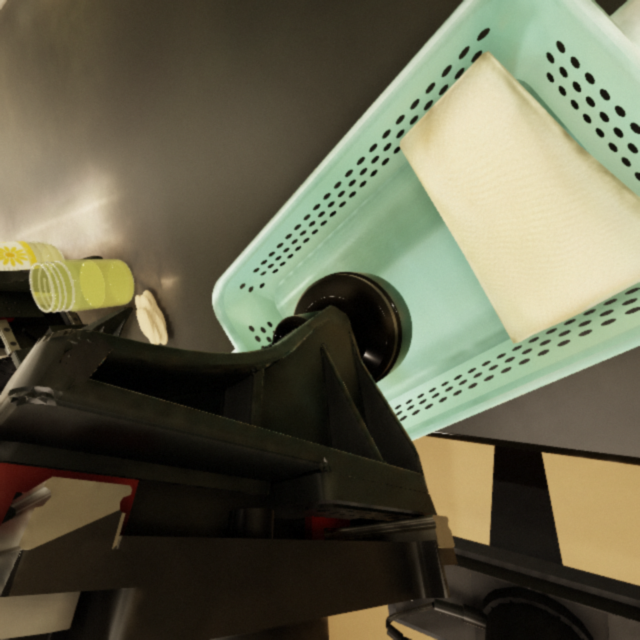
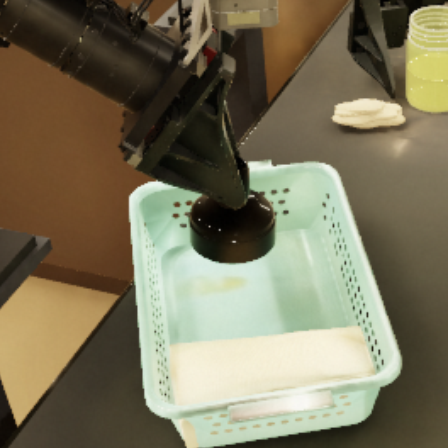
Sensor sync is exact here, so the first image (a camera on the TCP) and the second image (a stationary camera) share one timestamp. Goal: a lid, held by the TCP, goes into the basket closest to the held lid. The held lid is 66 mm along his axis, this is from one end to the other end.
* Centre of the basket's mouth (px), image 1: [388, 285]
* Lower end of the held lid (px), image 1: [358, 327]
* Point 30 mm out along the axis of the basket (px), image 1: [371, 289]
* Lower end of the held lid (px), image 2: [233, 238]
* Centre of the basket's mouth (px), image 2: [252, 269]
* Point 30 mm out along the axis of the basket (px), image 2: [249, 237]
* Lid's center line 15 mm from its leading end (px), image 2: [232, 222]
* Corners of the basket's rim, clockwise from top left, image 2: [133, 186], [329, 161], [399, 371], [153, 410]
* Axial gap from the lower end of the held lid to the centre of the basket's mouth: 11.8 mm
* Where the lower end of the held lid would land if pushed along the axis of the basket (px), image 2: [234, 250]
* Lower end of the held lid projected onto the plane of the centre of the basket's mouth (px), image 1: [365, 323]
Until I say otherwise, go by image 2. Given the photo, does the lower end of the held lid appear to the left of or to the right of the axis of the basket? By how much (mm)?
12.4 mm left
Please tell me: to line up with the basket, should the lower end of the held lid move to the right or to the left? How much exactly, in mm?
12.4 mm right
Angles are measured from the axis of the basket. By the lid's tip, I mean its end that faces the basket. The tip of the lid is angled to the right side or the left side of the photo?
It is angled to the left side.
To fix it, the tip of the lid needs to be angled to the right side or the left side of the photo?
It needs to be angled to the right side.
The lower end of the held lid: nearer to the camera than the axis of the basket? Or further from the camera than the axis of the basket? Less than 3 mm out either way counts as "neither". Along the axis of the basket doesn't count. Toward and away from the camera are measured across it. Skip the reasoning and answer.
Further
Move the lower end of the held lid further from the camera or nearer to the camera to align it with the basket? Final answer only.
Nearer
